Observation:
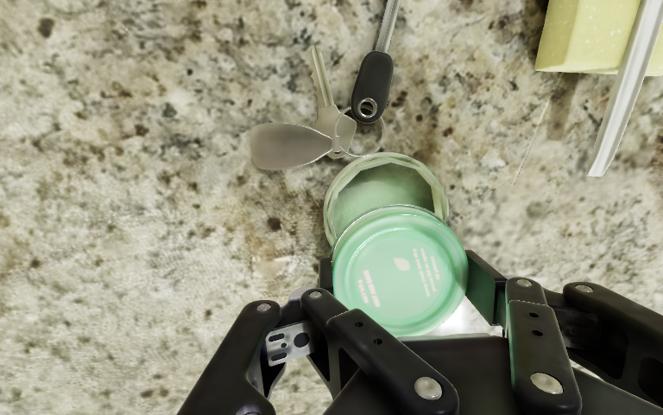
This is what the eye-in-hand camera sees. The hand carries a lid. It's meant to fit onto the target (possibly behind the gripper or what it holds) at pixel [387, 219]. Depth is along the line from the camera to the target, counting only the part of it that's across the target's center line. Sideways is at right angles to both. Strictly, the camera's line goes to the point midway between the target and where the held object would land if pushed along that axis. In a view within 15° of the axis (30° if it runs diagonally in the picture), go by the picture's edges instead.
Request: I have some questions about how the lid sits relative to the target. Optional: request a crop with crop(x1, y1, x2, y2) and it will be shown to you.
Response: crop(240, 80, 540, 380)
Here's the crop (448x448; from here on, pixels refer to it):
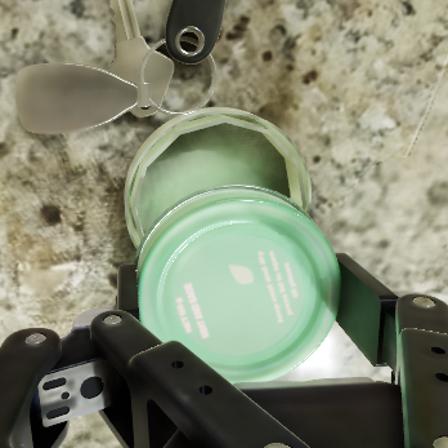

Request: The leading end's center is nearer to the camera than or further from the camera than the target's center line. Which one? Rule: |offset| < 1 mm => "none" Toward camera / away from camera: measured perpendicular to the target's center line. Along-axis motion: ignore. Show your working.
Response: Leading end at x=230, y=280, target at x=220, y=207
Gap along the axis ≈ 3.8 mm
Pushed straight on, it lands at x=227, y=274
Its miss has a component of 62.8 px further from the camera
Scale that way ≈ 2.46 px/mm
Offset = 62.8 / 2.46 = 25.5 mm
Final answer: Further

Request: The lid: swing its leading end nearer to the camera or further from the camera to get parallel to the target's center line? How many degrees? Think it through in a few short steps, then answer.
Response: If it were straight, the lid would be seen about 33° from end-on
It's seen about 27° from end-on
Its tail end leans 33 - 27 = 6° nearer to the camera, so its leading end points further from the camera
Final answer: 6 degrees nearer
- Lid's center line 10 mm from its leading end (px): x=236, y=292
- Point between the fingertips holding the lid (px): x=227, y=275
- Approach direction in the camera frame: [-0.06, -0.30, 0.95]
